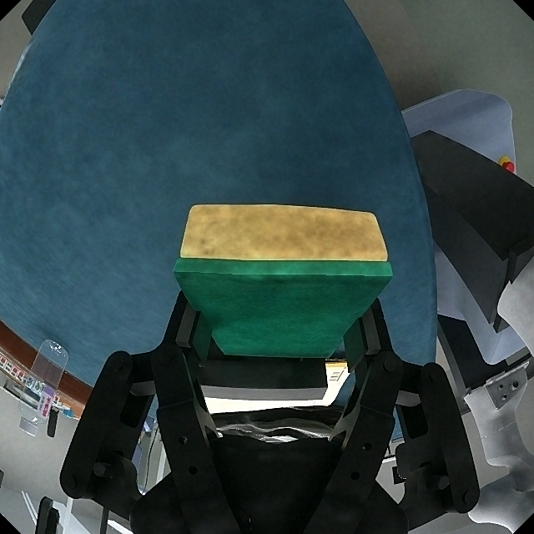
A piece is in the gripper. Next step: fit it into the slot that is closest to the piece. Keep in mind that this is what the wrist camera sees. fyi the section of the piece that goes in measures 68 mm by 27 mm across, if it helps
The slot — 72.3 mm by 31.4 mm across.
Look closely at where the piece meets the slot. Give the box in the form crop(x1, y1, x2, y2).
crop(120, 110, 440, 430)
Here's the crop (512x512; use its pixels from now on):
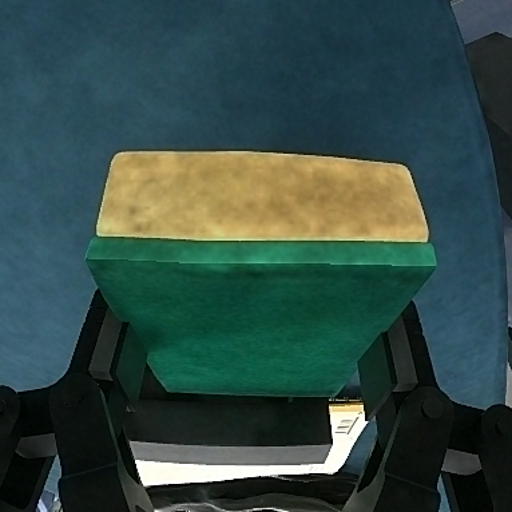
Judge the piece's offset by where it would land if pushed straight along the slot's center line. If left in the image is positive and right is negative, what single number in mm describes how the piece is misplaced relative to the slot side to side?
-19.3 mm
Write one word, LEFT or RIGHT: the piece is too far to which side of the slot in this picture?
RIGHT
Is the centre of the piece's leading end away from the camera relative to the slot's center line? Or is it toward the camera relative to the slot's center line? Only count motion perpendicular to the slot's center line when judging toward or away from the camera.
Toward
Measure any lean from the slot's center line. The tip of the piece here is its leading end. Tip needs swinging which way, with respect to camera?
Toward the camera.
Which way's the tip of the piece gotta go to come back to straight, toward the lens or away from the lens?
Toward
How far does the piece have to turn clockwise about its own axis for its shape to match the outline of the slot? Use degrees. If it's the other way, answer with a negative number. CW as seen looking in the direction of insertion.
-1
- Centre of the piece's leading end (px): (251, 366)
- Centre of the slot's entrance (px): (204, 369)
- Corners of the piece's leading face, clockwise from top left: (172, 333), (332, 337), (335, 397), (165, 392)
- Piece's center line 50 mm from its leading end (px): (253, 315)
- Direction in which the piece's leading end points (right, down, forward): [0.02, 0.55, 0.83]
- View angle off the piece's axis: 17°
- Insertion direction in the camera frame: [0.04, 0.76, 0.65]
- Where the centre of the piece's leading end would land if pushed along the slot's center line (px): (251, 372)
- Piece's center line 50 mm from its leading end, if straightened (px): (250, 277)
